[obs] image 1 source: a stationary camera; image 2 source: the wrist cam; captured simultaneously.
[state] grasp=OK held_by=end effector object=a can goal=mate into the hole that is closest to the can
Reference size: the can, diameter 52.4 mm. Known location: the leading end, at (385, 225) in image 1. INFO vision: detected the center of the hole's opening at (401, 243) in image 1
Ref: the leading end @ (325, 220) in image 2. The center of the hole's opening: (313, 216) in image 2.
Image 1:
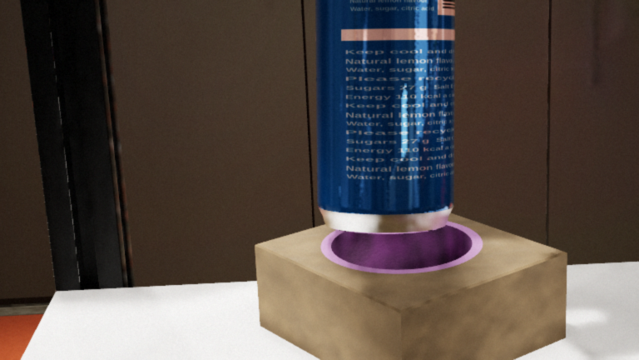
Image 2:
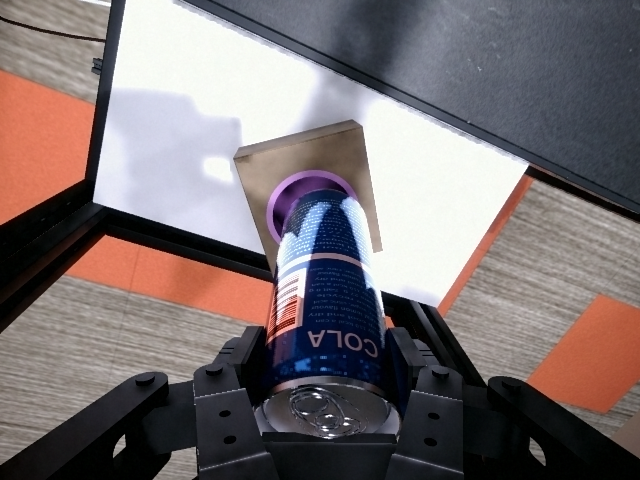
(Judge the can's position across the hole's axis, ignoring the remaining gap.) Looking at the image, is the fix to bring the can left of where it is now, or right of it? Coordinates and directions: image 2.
The fix is to bring it left.
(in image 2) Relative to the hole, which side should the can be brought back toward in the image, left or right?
Left
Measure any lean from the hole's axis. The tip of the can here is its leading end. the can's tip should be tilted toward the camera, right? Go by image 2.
no
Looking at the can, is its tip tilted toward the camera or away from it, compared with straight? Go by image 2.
toward
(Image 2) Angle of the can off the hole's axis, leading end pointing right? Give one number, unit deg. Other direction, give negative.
8
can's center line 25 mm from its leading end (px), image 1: (385, 160)
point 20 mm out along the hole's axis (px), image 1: (400, 194)
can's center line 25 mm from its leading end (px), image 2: (325, 242)
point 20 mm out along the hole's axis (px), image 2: (316, 228)
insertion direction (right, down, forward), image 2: [-0.10, -0.43, 0.90]
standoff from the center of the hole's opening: 9 mm
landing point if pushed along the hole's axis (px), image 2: (323, 215)
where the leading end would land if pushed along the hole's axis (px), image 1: (386, 247)
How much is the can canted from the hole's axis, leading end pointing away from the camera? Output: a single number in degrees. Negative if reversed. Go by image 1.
-11
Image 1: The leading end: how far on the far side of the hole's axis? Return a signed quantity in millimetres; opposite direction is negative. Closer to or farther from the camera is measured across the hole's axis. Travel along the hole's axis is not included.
-3
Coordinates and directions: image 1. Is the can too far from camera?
No
